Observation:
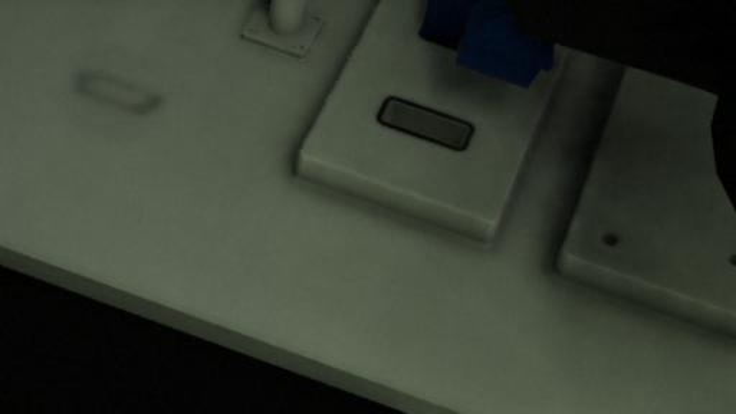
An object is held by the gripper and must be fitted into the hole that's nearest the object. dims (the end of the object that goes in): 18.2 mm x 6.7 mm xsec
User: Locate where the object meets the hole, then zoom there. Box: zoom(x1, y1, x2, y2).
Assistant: zoom(320, 0, 640, 320)
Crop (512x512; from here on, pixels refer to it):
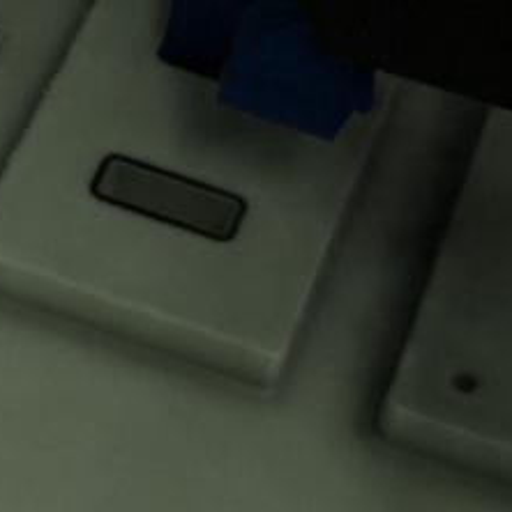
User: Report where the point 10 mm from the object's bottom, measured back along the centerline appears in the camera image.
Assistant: [303, 64]
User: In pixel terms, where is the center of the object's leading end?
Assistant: [276, 105]
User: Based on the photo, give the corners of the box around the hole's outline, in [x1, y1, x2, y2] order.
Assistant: [100, 161, 236, 233]
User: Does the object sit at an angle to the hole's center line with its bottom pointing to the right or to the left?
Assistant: Left
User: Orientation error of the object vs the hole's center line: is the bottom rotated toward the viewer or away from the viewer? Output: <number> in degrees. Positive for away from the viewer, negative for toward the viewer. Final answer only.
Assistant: 8
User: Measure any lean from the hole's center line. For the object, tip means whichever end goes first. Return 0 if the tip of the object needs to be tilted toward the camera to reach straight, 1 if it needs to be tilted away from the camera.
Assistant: 0
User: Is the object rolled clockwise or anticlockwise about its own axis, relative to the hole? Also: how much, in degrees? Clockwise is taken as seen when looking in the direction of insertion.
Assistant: Anticlockwise, 12°
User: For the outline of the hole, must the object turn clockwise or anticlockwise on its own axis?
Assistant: Clockwise
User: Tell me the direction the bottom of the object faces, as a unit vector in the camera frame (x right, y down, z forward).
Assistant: [-0.33, 0.53, 0.78]
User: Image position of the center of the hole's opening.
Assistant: [168, 197]
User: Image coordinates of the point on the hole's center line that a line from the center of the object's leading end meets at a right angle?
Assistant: [200, 74]
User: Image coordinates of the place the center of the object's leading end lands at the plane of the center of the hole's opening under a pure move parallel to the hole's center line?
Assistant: [241, 227]
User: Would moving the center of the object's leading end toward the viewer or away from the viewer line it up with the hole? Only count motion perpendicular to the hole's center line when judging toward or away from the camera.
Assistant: Away
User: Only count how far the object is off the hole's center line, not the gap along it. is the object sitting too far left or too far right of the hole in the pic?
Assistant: too far right
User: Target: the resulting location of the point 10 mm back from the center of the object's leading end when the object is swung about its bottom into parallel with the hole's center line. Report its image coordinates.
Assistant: [291, 53]
